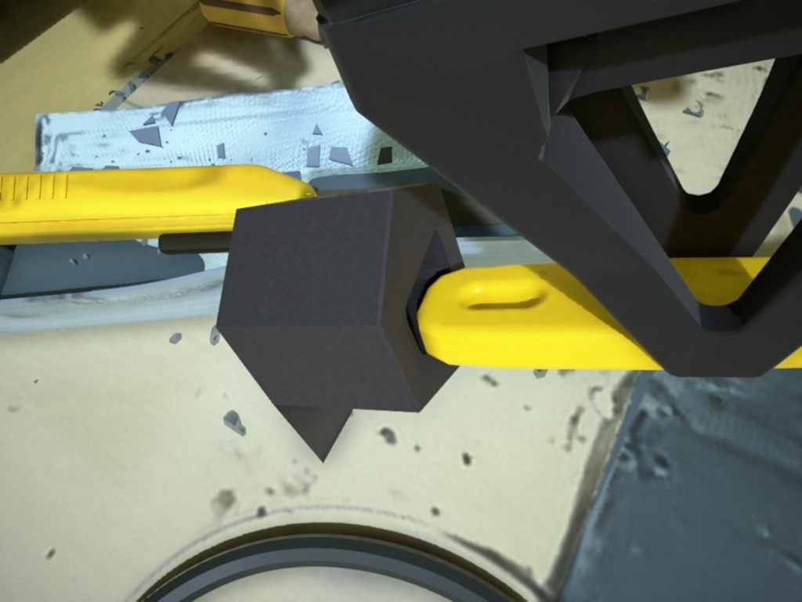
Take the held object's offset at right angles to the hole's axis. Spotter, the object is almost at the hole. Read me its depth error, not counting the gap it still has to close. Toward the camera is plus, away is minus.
+4.6 mm
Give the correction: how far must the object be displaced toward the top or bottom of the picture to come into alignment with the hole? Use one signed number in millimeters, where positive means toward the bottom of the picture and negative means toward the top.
-5.2 mm
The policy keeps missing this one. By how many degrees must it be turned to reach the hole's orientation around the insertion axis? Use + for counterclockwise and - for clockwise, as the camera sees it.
5°
